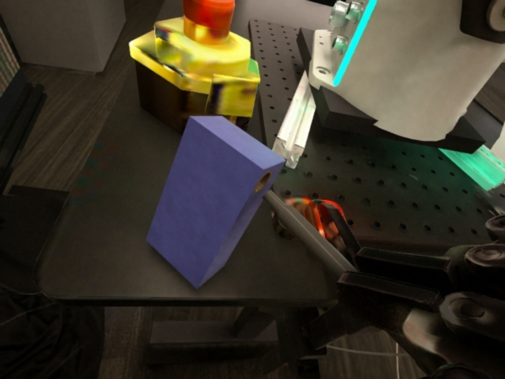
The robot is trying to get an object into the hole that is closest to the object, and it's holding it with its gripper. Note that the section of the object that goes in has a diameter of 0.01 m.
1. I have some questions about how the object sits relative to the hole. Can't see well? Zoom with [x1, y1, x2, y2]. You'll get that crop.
[230, 140, 330, 240]
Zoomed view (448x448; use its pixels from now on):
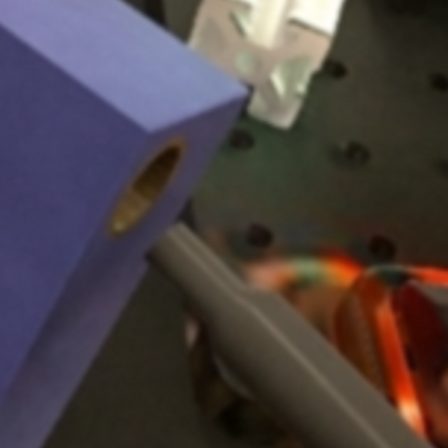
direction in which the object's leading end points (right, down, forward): [-0.67, -0.69, 0.26]
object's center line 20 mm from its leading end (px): (290, 370)
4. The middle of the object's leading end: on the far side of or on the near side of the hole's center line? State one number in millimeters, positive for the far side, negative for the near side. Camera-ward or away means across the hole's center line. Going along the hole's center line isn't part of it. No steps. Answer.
2.3
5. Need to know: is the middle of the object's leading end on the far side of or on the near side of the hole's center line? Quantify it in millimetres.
2.3 mm to the far side
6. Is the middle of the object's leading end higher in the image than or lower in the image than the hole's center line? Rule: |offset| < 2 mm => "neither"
lower
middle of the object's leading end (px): (163, 241)
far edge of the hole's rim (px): (157, 196)
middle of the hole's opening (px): (147, 188)
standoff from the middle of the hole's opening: 4.6 mm
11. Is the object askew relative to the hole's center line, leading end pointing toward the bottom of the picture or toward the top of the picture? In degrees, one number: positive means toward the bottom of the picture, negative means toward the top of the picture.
-8
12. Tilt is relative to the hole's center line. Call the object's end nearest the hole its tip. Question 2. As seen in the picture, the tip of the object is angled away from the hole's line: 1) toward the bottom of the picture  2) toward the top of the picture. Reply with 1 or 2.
2
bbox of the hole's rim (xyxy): [114, 145, 179, 229]
